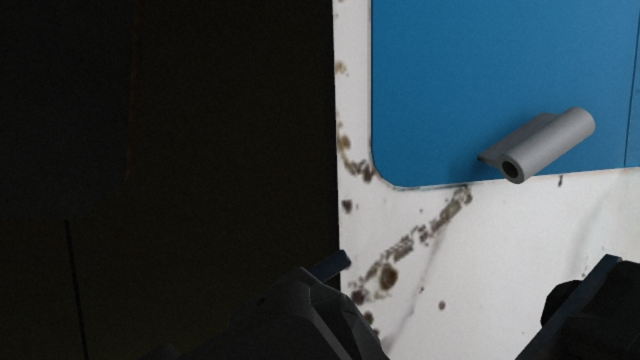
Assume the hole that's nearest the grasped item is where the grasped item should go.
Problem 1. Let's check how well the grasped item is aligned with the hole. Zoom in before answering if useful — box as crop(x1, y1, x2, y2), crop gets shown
crop(210, 10, 560, 360)
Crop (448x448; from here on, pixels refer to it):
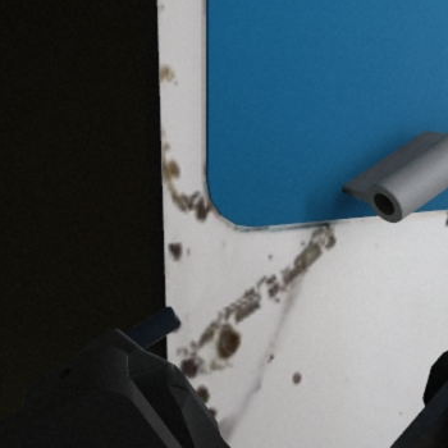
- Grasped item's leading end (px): [176, 314]
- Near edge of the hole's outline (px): [390, 200]
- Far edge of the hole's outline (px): [377, 208]
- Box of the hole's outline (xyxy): [373, 193, 394, 215]
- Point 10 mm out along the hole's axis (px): [364, 218]
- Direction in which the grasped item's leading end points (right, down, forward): [0.84, -0.54, -0.01]
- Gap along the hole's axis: 89.0 mm
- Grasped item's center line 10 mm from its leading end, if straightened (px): [152, 330]
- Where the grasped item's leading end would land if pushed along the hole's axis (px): [363, 187]
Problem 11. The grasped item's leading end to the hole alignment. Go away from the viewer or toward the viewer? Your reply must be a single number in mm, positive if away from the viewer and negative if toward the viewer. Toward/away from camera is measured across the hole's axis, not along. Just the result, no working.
-3.9
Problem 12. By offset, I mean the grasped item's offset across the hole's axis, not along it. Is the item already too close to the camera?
No
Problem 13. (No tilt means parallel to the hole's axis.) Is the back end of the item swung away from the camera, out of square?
Yes
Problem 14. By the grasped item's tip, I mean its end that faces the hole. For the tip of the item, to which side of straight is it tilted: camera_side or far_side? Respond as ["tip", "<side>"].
["tip", "camera_side"]
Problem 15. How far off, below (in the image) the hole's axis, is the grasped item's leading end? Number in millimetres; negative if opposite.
-9.6
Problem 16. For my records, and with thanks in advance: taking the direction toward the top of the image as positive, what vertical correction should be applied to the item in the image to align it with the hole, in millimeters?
-9.6 mm
